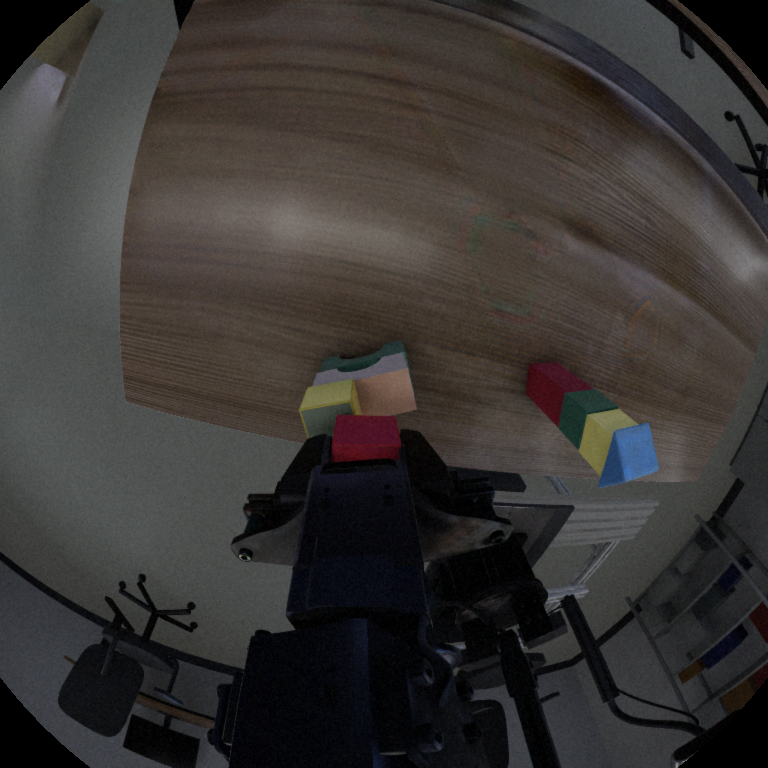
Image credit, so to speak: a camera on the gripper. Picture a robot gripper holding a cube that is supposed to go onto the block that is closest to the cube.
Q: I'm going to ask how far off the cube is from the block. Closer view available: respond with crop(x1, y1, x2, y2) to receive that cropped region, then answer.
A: crop(250, 290, 470, 510)
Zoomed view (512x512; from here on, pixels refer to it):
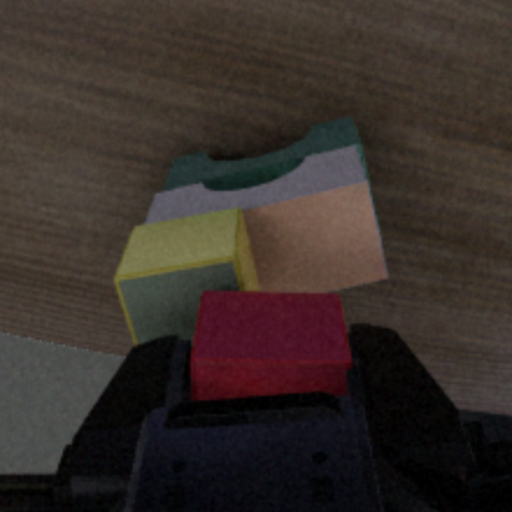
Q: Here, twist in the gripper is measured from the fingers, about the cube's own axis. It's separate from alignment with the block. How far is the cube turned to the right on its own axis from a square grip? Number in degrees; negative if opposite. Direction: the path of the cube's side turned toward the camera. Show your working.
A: Across its leading end, its midline runs from (202, 344) to (336, 347)
Square in the fingers, that would run from (203, 350) to (336, 340)
So it's rolled about 6° to the right
Final answer: +6
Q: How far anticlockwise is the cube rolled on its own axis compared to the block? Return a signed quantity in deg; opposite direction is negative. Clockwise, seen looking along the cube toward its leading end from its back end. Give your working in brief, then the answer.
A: Across its leading end, its midline runs from (202, 344) to (336, 347)
Matched to the block, that would run from (204, 356) to (335, 334)
So it's rolled about 13° clockwise
Final answer: -13
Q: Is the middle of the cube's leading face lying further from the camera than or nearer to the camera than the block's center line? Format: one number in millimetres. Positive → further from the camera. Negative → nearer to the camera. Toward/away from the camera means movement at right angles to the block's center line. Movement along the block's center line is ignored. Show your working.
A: Leading end at (269, 346), block at (189, 323)
Gap along the axis ≈ 5.2 mm
Pushed straight on, it lands at (269, 334)
Its miss has a component of 3.9 px further from the camera
Scale that way ≈ 3.67 px/mm
Offset = 3.9 / 3.67 = 1.1 mm
Final answer: +1.1
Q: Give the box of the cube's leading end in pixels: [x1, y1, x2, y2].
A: [201, 288, 340, 398]
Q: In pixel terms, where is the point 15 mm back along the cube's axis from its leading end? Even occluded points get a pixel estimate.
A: (269, 382)
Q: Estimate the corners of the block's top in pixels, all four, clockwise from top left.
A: (111, 277), (237, 255), (264, 366), (146, 384)
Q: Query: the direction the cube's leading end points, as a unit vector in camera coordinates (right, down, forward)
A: [-0.05, -0.36, 0.93]
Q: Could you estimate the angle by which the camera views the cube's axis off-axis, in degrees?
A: 31°
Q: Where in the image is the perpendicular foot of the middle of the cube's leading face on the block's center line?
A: (187, 335)
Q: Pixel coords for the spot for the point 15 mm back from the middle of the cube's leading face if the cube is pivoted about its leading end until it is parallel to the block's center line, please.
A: (269, 383)
